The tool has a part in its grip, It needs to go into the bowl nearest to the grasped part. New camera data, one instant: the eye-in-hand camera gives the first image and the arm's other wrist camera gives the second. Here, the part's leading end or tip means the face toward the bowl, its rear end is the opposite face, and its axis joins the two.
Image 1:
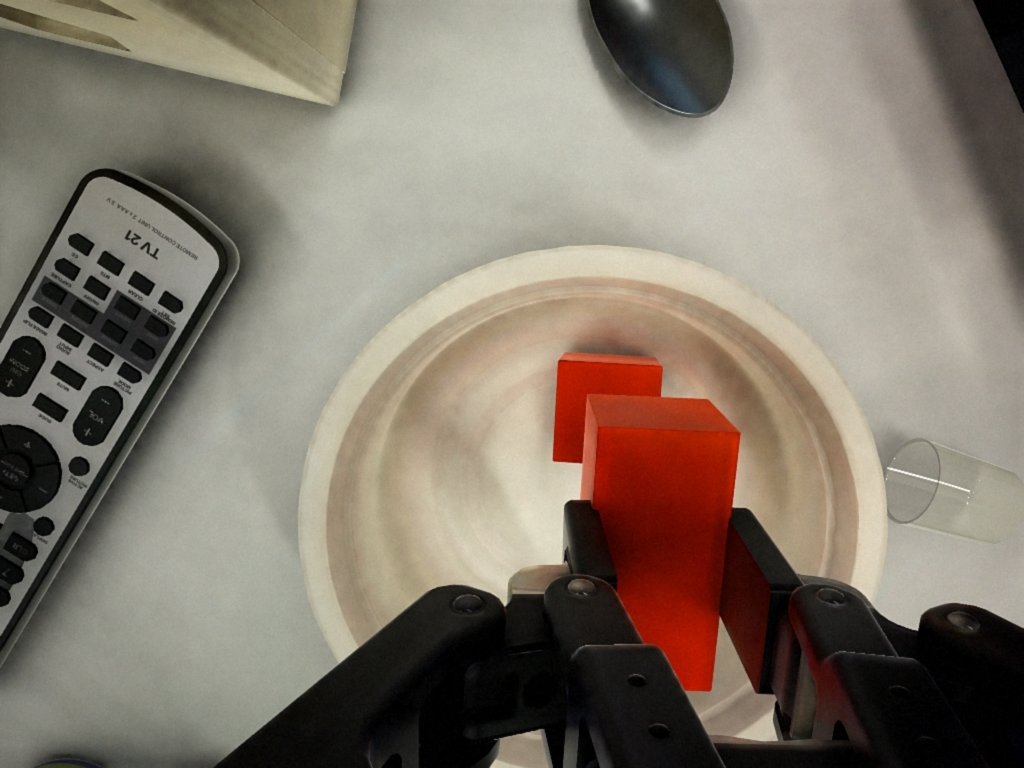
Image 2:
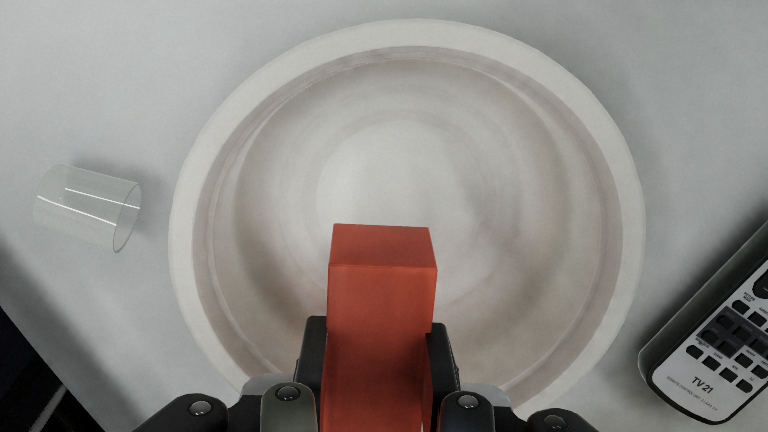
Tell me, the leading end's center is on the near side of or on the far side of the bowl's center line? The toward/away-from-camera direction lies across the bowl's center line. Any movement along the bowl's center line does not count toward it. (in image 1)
Near side

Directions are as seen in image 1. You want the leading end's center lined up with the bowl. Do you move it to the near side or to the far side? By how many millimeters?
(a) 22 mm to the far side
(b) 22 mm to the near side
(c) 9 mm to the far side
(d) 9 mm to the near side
c
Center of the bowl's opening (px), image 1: x=588, y=544
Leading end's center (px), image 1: x=637, y=513
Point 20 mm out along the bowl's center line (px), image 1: x=594, y=578
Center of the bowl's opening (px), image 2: x=410, y=264
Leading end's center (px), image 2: x=375, y=310
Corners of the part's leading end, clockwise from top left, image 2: x=333, y=221, x=429, y=226, x=413, y=391, x=326, y=387
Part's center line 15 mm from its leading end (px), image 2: x=375, y=335
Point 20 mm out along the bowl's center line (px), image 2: x=415, y=294
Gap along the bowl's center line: 9 mm
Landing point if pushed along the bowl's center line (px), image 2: x=374, y=297
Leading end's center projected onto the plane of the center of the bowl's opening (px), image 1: x=633, y=501

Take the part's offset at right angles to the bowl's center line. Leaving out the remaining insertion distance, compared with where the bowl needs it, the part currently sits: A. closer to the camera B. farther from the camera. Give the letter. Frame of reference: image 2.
B

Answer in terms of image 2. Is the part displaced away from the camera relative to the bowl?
Yes

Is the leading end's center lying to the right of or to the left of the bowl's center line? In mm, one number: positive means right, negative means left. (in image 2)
-13

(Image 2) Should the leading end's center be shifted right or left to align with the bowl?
Right
